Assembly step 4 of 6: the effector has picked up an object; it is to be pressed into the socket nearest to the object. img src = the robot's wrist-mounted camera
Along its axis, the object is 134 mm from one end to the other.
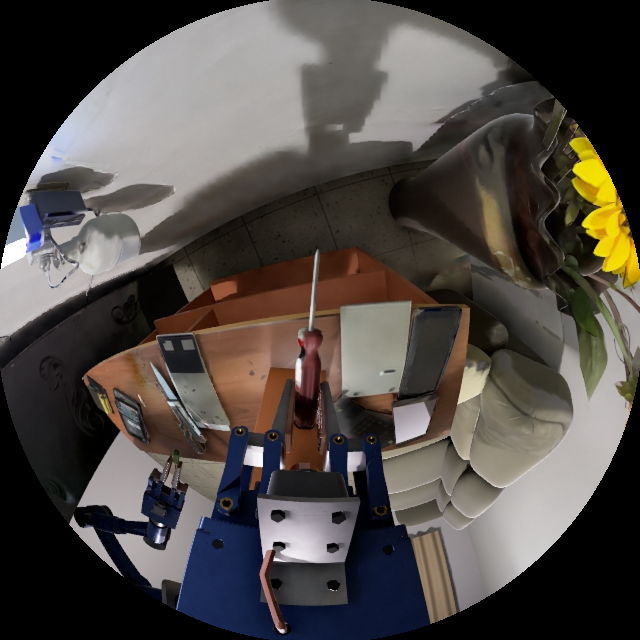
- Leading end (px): [305, 420]
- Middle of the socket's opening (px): [305, 419]
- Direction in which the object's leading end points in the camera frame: [-0.08, 0.93, 0.35]
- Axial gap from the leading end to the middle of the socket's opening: 4.6 mm
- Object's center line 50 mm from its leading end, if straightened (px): [307, 375]
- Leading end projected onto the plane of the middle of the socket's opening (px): [305, 423]
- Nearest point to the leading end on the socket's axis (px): [305, 416]
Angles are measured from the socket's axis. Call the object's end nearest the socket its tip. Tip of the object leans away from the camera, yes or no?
No
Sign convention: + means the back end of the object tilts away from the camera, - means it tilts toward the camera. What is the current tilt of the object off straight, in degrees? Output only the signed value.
+5
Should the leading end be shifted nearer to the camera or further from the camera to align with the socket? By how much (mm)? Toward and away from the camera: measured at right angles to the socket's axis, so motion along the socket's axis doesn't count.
Further, 4.1 mm
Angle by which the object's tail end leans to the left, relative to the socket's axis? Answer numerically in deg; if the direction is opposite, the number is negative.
-1
